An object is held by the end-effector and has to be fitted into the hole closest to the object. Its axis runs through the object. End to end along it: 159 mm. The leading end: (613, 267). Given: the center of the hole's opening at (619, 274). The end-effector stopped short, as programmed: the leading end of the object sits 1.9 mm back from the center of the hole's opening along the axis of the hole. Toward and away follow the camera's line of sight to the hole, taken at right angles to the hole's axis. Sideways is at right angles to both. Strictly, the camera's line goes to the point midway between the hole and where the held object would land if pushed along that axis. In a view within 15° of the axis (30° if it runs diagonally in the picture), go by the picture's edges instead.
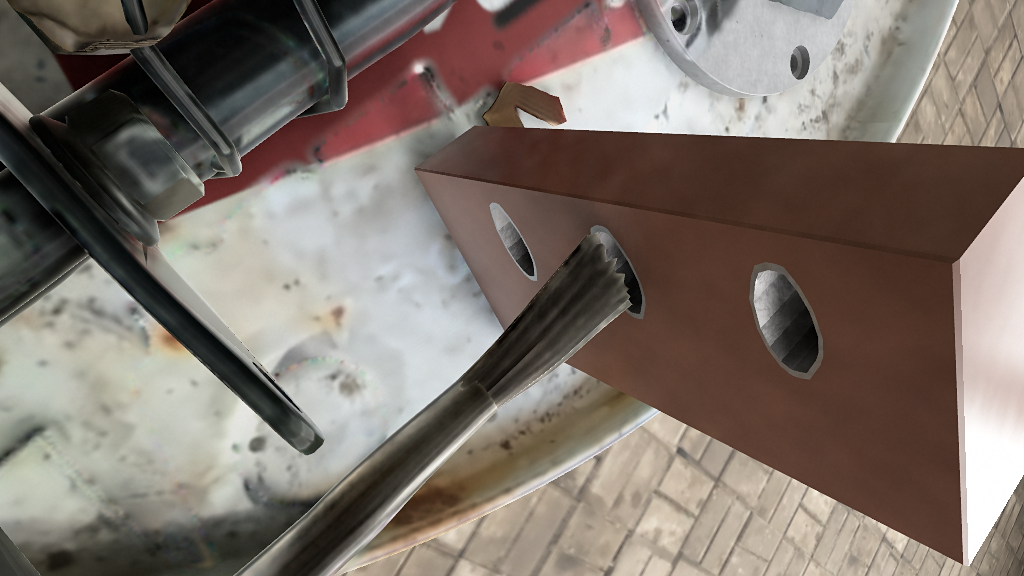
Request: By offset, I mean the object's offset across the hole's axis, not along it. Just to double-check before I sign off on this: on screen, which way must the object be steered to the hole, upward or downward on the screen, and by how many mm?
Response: Downward, 2 mm
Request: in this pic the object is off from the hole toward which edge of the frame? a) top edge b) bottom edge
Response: a
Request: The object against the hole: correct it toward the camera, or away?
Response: away
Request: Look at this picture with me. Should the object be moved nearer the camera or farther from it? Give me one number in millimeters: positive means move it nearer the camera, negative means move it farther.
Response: -4 mm
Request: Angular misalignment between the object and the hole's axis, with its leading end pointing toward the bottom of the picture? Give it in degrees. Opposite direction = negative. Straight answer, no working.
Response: 1
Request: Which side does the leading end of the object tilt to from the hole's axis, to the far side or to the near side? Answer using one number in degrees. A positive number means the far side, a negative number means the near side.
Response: 0
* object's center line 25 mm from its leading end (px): (505, 363)
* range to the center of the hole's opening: 10.9 cm
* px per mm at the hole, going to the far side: 2.8
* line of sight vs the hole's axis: 62°
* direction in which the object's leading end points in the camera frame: [0.72, -0.60, 0.34]
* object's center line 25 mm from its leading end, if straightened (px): (506, 364)
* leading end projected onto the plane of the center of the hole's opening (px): (620, 260)
